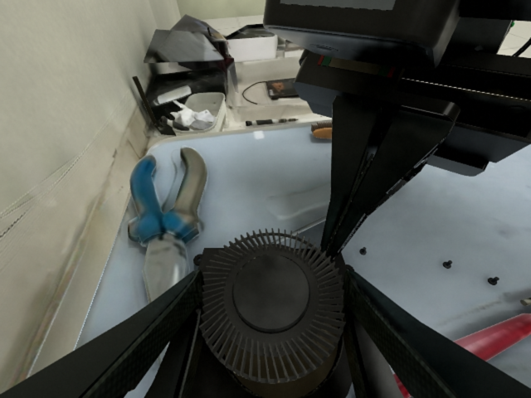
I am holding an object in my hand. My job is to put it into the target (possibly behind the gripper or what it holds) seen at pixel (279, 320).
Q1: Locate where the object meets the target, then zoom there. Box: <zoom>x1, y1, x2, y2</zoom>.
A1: <zoom>80, 98, 380, 398</zoom>
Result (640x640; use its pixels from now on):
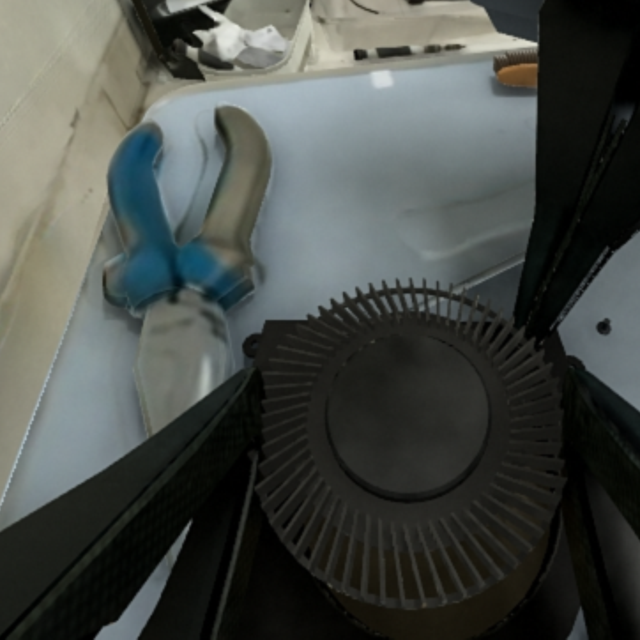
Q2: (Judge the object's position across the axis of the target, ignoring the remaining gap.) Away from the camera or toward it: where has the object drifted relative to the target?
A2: Away from it
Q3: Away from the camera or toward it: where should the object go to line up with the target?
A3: Toward it
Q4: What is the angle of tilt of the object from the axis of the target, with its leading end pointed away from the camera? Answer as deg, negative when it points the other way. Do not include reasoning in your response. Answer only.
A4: -2
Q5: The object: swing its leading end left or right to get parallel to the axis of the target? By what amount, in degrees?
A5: 1 deg right
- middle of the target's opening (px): (424, 474)
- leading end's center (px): (408, 416)
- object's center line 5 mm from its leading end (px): (407, 405)
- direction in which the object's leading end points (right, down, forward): [0.04, 0.69, 0.73]
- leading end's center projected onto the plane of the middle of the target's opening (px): (412, 461)
